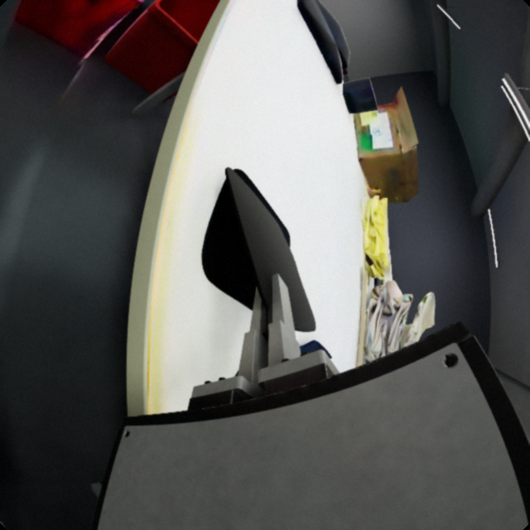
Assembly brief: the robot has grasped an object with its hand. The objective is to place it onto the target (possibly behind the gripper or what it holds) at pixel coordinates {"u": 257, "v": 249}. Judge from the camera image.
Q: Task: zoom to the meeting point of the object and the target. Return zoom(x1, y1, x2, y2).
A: zoom(60, 100, 350, 390)
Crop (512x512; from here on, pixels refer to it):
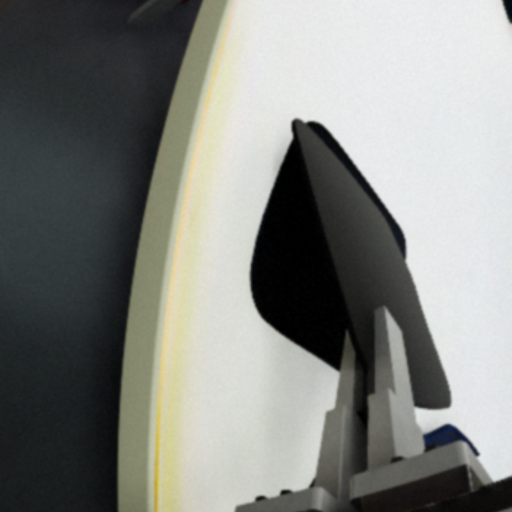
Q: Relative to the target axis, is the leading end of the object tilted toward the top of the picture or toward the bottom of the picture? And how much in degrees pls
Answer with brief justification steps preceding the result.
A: Leading end at (379, 273)
10 mm back along its center line: (398, 264)
If it were straight, that would be at (398, 272)
The difference has a component of 8.3 px toward the top of the picture
At about 2.19 px/mm, that's 8.3 / 2.19 = 3.8 mm
Its back end leans asin(3.8 / 10) = 22° that way, so its leading end points toward the bottom of the picture
Answer: 22° down
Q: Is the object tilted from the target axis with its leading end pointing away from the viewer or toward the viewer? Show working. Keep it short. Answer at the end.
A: If it were straight, the object would be seen about 62° from end-on
It's seen about 76° from end-on
Its back end leans 76 - 62 = 14° away from the viewer, so its leading end points toward the viewer
Answer: Toward
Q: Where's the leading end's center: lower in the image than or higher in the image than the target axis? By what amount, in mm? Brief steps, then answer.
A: Leading end at (379, 273), target at (348, 262)
Gap along the axis ≈ 33.0 mm
Pushed straight on, it lands at (321, 276)
Its miss has a component of 12.0 px toward the bottom of the picture
Scale that way ≈ 1.9 px/mm
Offset = 12.0 / 1.9 = 6.3 mm
Answer: 6.3 mm lower
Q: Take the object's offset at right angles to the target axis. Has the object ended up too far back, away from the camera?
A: No
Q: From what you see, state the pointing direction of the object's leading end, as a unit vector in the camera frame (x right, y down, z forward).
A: [-0.86, 0.42, 0.29]
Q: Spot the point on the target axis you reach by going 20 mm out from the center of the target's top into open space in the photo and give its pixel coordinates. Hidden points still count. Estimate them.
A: (380, 260)
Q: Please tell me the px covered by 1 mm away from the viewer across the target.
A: 1.0
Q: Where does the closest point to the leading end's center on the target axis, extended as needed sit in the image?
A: (402, 259)
